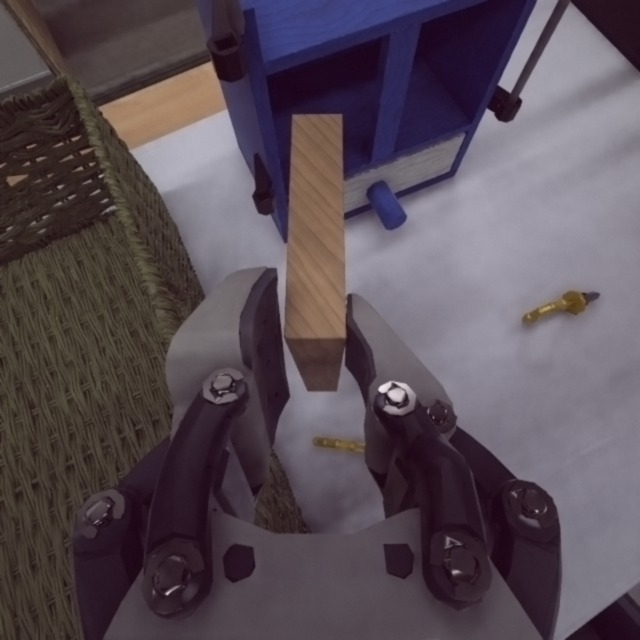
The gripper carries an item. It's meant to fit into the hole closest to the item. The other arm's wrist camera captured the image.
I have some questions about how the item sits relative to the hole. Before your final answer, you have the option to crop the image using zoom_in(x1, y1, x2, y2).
zoom_in(180, 0, 280, 100)
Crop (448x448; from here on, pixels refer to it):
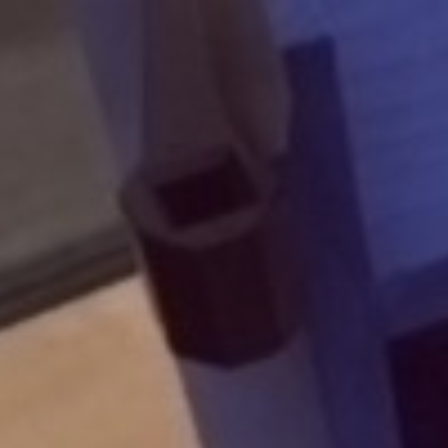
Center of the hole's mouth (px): (200, 186)
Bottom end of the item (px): (267, 148)
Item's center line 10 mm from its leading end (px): (237, 32)
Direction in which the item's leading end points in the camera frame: [0.03, 0.20, 0.98]
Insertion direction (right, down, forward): [0.02, 0.32, 0.95]
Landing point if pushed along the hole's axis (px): (273, 176)
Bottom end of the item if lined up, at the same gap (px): (193, 159)
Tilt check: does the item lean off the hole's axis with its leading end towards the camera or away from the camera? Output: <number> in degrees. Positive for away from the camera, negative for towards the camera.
7
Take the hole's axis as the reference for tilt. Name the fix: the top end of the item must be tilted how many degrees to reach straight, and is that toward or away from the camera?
7 degrees away from the camera
